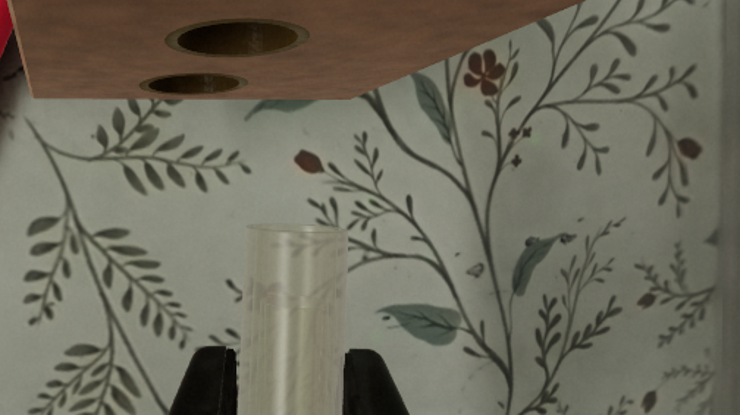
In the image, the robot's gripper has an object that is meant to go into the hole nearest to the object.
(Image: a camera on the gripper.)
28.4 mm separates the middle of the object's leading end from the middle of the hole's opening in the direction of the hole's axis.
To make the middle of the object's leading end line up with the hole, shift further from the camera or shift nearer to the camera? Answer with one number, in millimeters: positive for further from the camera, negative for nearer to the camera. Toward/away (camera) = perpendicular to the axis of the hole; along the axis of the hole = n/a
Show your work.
Leading end at [297, 227], hole at [238, 40]
Gap along the axis ≈ 28.4 mm
Pushed straight in, it lands at [285, 41]
Its miss has a component of 3.7 px further from the camera
Scale that way ≈ 1.72 px/mm
Offset = 3.7 / 1.72 = 2.2 mm
Answer: -2.2
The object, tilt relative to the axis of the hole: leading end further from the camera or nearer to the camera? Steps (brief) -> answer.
If it were straight, the object would be seen about 92° from end-on
It's seen about 94° from end-on
Its tail end leans 94 - 92 = 2° further from the camera, so its leading end points nearer to the camera
Answer: Nearer
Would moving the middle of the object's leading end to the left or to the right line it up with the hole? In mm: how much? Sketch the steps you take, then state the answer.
Leading end at [297, 227], hole at [238, 40]
Gap along the axis ≈ 28.4 mm
Pushed straight in, it lands at [285, 41]
Its miss has a component of 47.7 px to the right
Scale that way ≈ 6.51 px/mm
Offset = 47.7 / 6.51 = 7.3 mm
Answer: Left, 7.3 mm
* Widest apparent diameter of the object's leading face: 102 px
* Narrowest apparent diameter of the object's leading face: 8 px
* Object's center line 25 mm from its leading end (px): [290, 405]
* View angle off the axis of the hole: 75°
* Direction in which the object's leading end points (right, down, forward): [0.04, -0.99, 0.13]
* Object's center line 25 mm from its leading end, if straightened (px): [307, 408]
